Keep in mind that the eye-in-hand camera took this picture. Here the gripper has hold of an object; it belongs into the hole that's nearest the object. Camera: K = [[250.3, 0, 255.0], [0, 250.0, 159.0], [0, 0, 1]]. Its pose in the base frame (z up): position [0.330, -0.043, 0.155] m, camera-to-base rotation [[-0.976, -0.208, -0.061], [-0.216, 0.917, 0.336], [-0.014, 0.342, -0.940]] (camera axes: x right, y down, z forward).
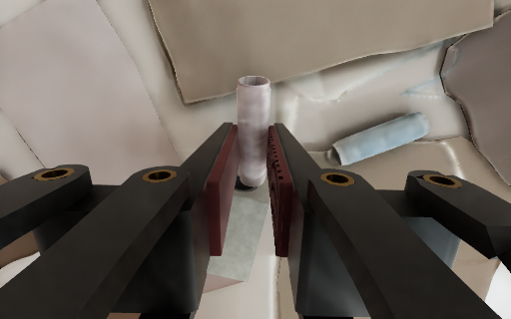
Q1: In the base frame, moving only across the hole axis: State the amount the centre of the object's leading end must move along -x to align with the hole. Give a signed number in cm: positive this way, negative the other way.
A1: -0.66

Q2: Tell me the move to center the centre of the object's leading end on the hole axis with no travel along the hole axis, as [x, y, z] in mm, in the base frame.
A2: [6.6, 0.0, 0.1]

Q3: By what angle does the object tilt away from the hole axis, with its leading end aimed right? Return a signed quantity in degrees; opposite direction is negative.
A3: 10.2

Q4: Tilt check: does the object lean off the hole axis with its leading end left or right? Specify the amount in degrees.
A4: Right, 10.2 degrees

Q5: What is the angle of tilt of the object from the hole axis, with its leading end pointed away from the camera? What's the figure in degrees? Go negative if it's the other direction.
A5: 16.4
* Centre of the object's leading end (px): [252, 178]
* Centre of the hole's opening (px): [239, 182]
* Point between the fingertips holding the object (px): [252, 146]
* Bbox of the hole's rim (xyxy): [224, 175, 254, 190]
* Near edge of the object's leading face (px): [251, 187]
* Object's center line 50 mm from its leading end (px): [253, 91]
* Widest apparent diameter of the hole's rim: 30 px
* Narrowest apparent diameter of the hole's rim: 13 px
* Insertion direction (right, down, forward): [-0.22, 0.92, 0.34]
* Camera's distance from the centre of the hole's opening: 14.1 cm
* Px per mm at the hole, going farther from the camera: 0.8
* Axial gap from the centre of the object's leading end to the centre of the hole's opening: 0.39 cm
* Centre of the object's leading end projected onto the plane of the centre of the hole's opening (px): [251, 184]
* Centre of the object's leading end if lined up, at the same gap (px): [240, 176]
